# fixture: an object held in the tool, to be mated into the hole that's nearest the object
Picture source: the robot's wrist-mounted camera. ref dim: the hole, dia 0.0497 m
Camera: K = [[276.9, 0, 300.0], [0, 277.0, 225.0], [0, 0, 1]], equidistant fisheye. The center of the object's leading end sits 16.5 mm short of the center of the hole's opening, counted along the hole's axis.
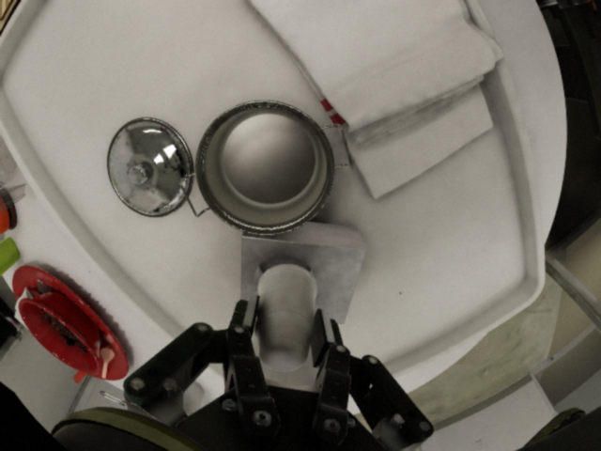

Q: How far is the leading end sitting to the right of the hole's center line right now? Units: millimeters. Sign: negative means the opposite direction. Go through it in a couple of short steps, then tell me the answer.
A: Leading end at (287, 288), hole at (284, 280)
Gap along the axis ≈ 16.5 mm
Pushed straight in, it lands at (288, 276)
Its miss has a component of 3.8 px right
Scale that way ≈ 1.21 px/mm
Offset = 3.8 / 1.21 = 3.1 mm
Answer: 3.1
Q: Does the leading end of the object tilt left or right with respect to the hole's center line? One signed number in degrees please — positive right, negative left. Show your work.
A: Leading end at (287, 288)
50 mm back along its center line: (285, 334)
If it were straight, that would be at (285, 338)
The difference has a component of 0.2 px right
At about 1.6 px/mm, that's 0.2 / 1.6 = 0.1 mm
Its tail end leans asin(0.1 / 50) = 0° that way
Answer: 0
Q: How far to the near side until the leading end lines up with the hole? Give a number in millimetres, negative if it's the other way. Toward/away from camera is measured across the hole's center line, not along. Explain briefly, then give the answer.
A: Leading end at (287, 288), hole at (284, 280)
Gap along the axis ≈ 16.5 mm
Pushed straight in, it lands at (288, 276)
Its miss has a component of 4.4 px to the near side
Scale that way ≈ 0.96 px/mm
Offset = 4.4 / 0.96 = 4.6 mm
Answer: -4.6
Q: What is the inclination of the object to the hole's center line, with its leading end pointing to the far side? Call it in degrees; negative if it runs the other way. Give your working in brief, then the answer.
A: If it were straight, the object would be seen about 40° from end-on
It's seen about 36° from end-on
Its tail end leans 40 - 36 = 4° to the near side, so its leading end points to the far side
Answer: 4
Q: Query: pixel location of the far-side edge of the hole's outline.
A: (282, 302)
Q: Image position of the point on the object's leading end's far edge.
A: (286, 311)
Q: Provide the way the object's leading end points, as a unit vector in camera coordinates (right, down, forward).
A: [-0.01, -0.38, 0.92]
